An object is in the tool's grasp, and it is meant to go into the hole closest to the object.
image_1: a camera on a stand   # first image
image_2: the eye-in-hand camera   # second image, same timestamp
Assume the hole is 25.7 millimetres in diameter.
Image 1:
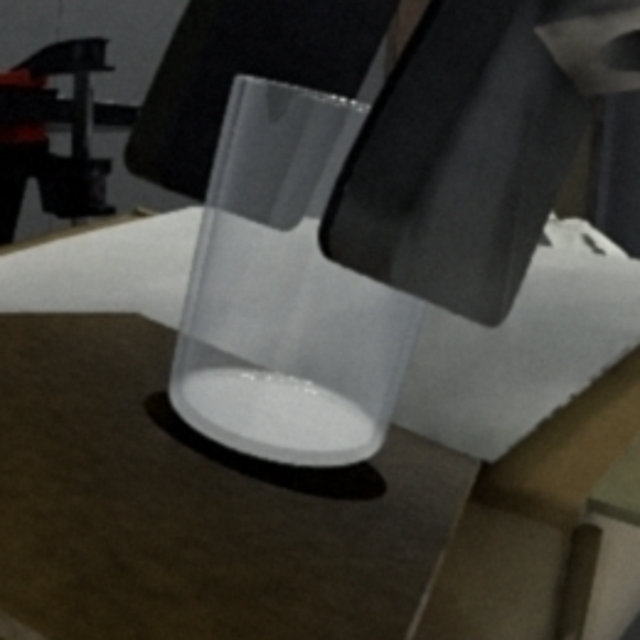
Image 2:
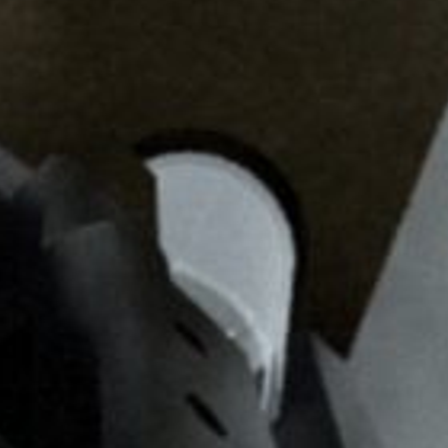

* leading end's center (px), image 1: (275, 418)
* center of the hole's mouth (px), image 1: (266, 441)
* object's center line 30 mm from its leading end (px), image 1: (355, 117)
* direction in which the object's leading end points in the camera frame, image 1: [-0.28, 0.91, 0.31]
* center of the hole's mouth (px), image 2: (191, 247)
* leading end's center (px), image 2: (192, 250)
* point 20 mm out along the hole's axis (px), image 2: (191, 299)
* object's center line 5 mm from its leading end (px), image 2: (186, 268)
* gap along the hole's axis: 2.5 mm
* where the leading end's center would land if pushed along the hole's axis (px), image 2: (192, 244)
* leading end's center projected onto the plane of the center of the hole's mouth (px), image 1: (267, 440)

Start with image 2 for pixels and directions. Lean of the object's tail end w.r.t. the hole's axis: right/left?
left

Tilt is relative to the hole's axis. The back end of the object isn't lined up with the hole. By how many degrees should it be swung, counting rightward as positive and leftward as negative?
+7°

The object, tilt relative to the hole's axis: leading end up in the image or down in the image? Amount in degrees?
up, 7°

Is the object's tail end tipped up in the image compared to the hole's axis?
no

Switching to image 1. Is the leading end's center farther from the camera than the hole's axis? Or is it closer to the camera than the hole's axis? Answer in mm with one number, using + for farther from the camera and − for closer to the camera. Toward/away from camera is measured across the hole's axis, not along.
0.3
